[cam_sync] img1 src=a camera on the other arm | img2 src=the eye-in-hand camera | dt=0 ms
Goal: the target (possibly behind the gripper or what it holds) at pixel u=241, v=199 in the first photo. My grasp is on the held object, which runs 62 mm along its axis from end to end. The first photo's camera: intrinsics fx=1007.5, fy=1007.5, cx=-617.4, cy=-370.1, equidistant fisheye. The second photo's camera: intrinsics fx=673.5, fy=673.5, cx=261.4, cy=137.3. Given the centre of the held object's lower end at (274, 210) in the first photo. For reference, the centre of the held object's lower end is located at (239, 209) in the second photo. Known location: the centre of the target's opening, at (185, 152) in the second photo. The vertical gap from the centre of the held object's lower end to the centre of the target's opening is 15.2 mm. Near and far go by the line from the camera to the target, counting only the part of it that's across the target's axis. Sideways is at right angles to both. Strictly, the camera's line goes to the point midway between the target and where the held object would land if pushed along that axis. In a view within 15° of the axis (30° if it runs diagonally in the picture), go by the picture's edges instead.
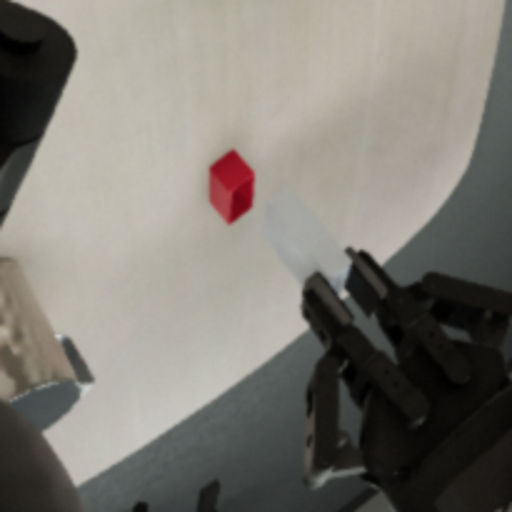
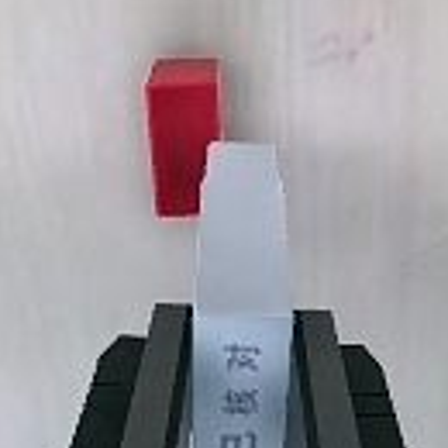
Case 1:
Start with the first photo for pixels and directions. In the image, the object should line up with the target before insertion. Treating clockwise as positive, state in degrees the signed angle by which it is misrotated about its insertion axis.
+3.3°
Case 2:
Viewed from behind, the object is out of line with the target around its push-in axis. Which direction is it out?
Clockwise
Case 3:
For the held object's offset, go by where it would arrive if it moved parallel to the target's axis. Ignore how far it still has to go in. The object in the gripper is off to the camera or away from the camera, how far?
Away from the camera, 12.7 mm.
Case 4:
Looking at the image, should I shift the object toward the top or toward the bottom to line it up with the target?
Shift it toward the bottom of the image.
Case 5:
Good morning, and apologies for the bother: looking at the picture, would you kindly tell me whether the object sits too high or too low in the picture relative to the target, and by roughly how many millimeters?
Too high, by 9.3 mm
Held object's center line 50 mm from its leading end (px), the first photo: (324, 271)
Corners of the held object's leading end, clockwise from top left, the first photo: (267, 201), (288, 184), (282, 219), (261, 235)
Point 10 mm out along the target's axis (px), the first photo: (251, 211)
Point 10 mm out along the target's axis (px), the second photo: (183, 169)
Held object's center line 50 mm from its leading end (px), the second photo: (239, 353)
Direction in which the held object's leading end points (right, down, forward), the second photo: [-0.03, -0.39, 0.92]
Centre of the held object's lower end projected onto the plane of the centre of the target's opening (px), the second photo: (238, 181)
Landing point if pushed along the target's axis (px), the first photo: (259, 193)
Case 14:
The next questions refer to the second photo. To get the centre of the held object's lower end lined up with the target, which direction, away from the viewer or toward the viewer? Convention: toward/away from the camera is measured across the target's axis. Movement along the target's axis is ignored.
Toward
